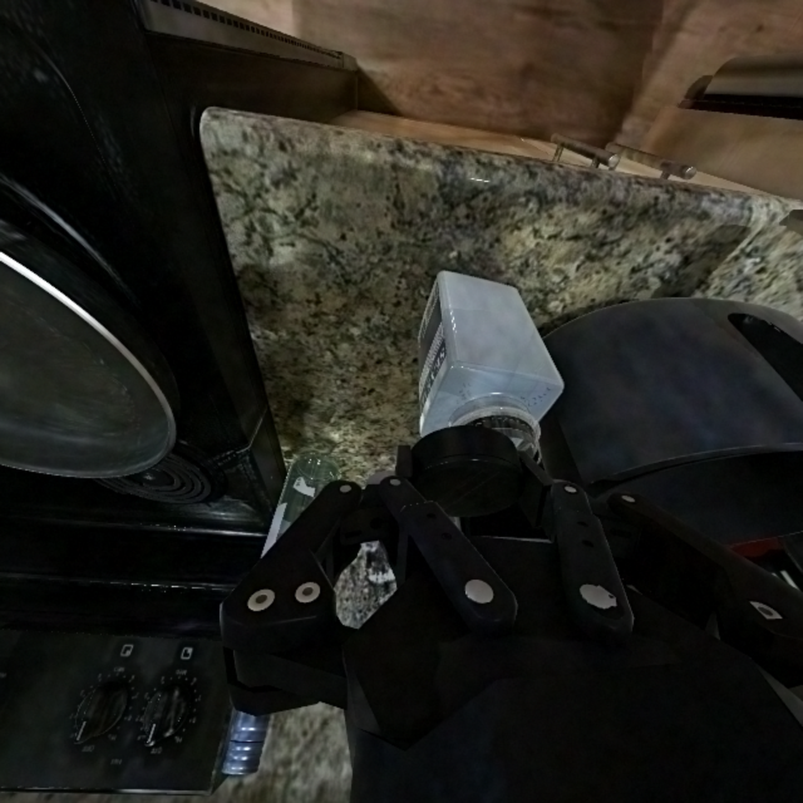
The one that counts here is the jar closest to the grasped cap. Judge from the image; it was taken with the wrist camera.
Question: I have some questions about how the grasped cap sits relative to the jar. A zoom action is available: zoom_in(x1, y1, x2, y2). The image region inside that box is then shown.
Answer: zoom_in(350, 310, 610, 570)
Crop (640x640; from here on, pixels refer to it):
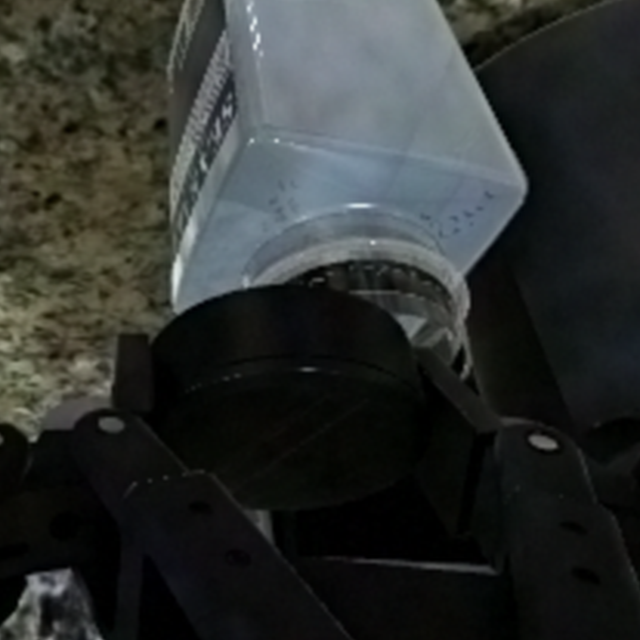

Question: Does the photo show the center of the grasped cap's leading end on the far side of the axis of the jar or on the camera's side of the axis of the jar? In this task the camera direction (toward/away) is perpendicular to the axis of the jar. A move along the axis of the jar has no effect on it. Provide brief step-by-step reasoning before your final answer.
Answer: Leading end at [275, 366], jar at [361, 374]
Gap along the axis ≈ 8.7 mm
Pushed straight on, it lands at [270, 333]
Its miss has a component of 52.3 px towards the camera
Scale that way ≈ 2.56 px/mm
Offset = 52.3 / 2.56 = 20.4 mm
So: Camera's side

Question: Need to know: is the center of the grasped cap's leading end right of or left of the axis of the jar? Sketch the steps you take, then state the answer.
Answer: Leading end at [275, 366], jar at [361, 374]
Gap along the axis ≈ 8.7 mm
Pushed straight on, it lands at [270, 333]
Its miss has a component of 81.9 px left
Scale that way ≈ 4.57 px/mm
Offset = 81.9 / 4.57 = 17.9 mm
So: Left
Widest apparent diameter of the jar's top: 218 px
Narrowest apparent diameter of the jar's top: 117 px
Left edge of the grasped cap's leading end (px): [148, 382]
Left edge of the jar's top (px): [255, 387]
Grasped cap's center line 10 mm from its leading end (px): [280, 408]
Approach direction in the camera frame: [0.03, -0.71, 0.70]
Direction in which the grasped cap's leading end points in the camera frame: [0.03, -0.71, 0.70]
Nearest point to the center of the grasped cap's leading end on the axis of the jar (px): [368, 407]
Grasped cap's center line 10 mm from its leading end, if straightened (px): [280, 408]
